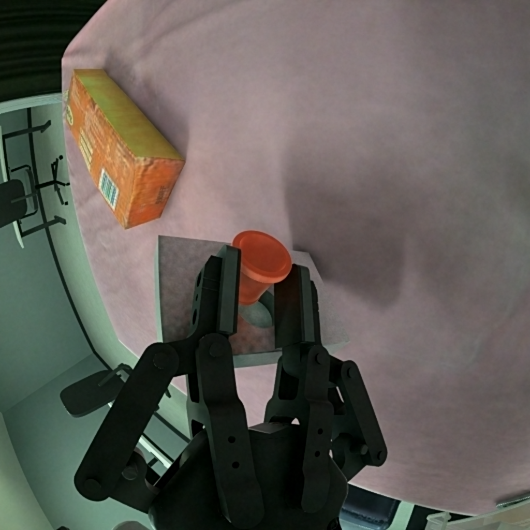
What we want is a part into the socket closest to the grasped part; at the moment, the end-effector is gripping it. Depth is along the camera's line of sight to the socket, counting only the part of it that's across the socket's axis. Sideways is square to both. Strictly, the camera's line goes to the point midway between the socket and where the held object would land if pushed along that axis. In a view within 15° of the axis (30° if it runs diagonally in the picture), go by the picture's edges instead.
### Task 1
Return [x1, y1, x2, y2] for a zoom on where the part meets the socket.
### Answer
[160, 200, 320, 360]
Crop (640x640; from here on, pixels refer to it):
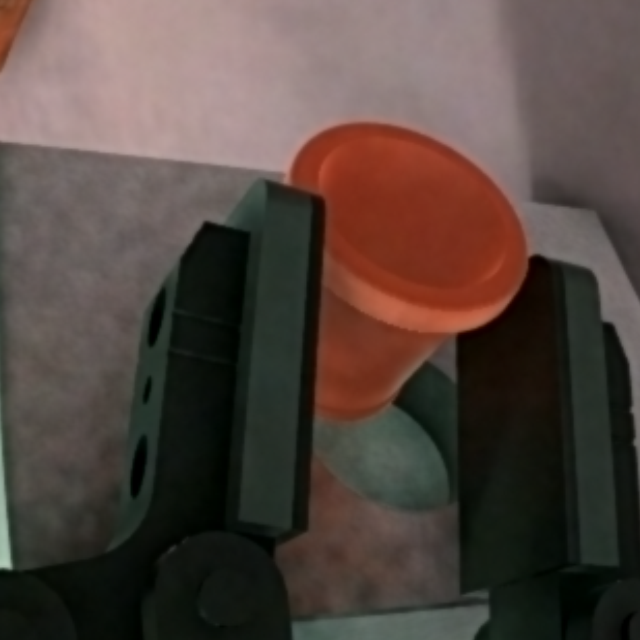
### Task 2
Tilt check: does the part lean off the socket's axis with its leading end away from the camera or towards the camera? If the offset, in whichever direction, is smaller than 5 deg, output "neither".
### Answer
neither
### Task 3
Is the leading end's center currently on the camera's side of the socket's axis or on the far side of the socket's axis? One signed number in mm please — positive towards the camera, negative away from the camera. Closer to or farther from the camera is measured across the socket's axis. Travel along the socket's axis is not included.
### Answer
-2
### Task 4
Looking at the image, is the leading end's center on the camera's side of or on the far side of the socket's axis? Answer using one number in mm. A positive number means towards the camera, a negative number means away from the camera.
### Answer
-2
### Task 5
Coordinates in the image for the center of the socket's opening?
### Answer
[394, 423]
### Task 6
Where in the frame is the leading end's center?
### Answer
[326, 357]
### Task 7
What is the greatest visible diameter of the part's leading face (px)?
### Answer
157
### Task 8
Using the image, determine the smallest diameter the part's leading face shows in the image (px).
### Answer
116
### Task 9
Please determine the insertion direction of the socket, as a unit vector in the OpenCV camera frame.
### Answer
[-0.41, 0.65, 0.64]
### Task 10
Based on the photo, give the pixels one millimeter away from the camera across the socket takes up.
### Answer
5.5
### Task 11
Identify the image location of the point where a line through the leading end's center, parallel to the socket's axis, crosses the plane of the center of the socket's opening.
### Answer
[322, 365]
